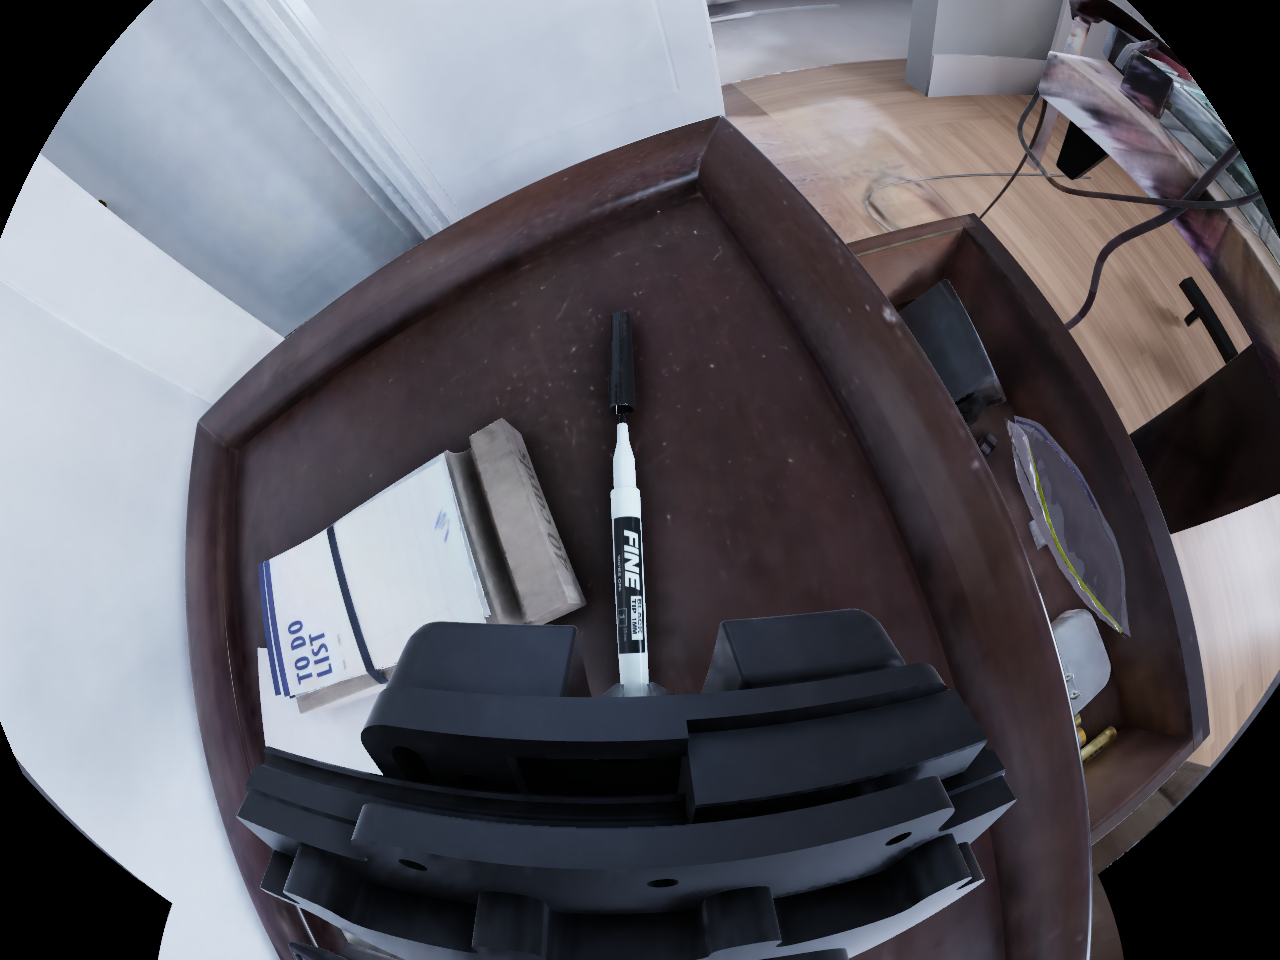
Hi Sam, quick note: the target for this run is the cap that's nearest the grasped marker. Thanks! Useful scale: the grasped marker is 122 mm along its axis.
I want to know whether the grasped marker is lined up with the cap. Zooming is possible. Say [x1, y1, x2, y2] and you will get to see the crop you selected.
[580, 390, 680, 490]
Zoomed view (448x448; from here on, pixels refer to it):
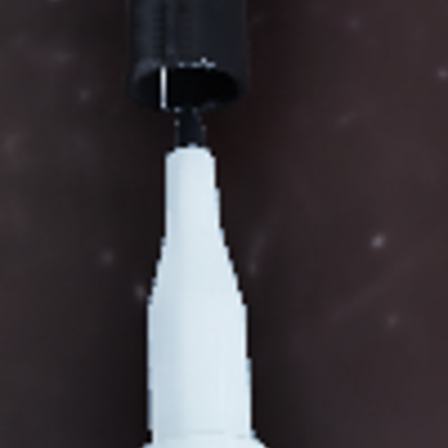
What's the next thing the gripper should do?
Swing the grasped marker's rear end 4° farther from the camera, pivoting on its leading end. Move the grasped marker 1.9 mm closer to the camera. Then push it straight in.
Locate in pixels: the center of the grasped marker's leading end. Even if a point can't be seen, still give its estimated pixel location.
[187, 104]
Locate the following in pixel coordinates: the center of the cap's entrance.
[186, 90]
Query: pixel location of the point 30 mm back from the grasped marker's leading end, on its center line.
[201, 417]
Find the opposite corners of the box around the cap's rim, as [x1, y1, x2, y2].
[136, 68, 237, 111]
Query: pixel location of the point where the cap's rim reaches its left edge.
[135, 91]
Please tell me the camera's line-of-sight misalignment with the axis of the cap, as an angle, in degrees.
65°
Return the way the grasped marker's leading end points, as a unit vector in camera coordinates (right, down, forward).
[-0.05, -0.93, 0.35]
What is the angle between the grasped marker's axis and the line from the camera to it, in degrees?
61°
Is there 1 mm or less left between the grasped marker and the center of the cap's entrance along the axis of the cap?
Yes
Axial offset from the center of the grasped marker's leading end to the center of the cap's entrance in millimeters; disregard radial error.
0.6 mm
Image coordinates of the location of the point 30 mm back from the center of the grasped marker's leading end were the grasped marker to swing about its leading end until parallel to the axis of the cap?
[192, 426]
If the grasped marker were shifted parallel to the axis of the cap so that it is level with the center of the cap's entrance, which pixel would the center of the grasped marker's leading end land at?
[187, 99]
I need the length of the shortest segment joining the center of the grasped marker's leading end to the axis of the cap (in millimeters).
1.9 mm
